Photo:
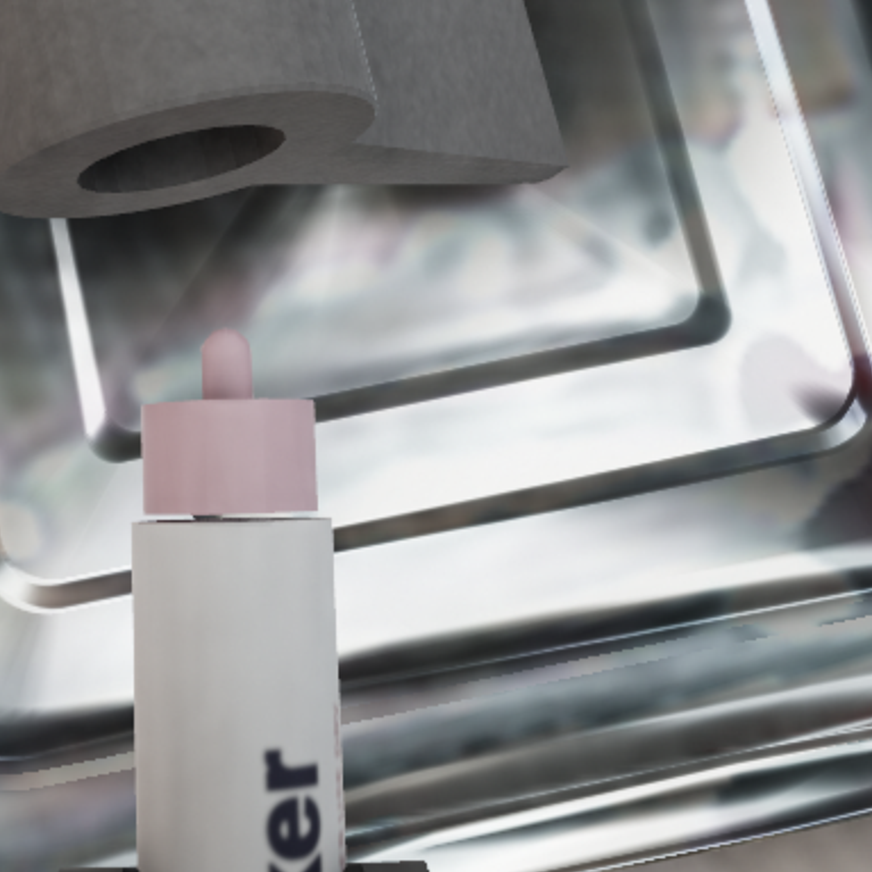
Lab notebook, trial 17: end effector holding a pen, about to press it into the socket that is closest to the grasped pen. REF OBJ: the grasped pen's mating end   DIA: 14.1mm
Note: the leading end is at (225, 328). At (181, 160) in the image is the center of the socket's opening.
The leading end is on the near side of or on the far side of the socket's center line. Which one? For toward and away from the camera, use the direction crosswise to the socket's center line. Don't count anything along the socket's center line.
Near side

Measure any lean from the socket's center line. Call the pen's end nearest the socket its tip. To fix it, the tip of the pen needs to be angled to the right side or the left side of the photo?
It needs to be angled to the left side.
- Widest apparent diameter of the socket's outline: 212 px
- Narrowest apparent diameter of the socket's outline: 50 px
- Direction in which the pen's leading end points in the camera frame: [-0.02, -0.98, 0.18]
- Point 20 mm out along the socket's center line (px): (228, 370)
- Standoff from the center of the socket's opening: 18 mm
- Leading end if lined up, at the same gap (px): (222, 346)
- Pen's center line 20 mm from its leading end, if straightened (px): (279, 569)
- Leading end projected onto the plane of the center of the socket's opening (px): (180, 126)
